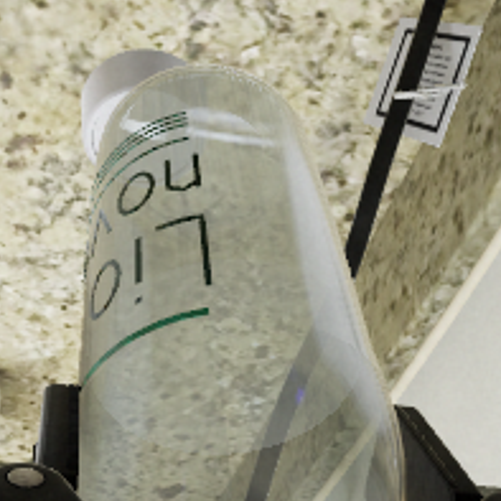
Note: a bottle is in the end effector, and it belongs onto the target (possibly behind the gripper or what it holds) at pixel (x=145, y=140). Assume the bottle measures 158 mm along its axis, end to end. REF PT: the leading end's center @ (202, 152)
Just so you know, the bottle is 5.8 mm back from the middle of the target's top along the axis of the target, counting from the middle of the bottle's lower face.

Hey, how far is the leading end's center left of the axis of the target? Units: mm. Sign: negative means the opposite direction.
-15
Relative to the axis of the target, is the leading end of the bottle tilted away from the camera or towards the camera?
Away
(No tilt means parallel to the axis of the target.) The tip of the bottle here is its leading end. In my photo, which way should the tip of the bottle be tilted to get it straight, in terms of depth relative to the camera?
Toward the camera
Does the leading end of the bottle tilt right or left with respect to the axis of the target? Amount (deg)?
1° left
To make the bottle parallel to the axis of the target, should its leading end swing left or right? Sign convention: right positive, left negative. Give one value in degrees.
1
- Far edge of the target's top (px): (148, 189)
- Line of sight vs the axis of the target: 33°
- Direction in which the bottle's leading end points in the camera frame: [0.04, -0.71, 0.71]
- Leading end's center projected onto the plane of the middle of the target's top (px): (201, 140)
